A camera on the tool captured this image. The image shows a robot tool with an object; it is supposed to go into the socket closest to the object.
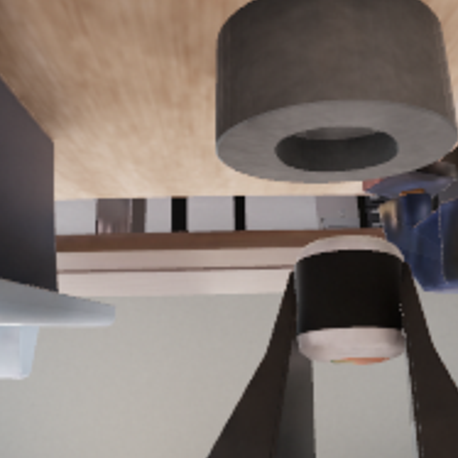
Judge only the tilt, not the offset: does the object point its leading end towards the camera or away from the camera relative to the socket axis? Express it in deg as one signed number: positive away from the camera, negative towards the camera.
10
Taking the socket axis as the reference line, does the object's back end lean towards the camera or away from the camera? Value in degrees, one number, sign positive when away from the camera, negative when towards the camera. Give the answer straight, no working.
-10
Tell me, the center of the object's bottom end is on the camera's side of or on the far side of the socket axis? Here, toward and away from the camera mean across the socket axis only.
far side
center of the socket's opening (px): (337, 151)
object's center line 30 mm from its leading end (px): (353, 345)
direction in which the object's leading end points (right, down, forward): [-0.02, -0.94, 0.33]
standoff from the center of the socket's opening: 26.9 mm
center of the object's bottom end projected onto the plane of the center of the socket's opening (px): (344, 163)
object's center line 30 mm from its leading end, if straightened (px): (355, 346)
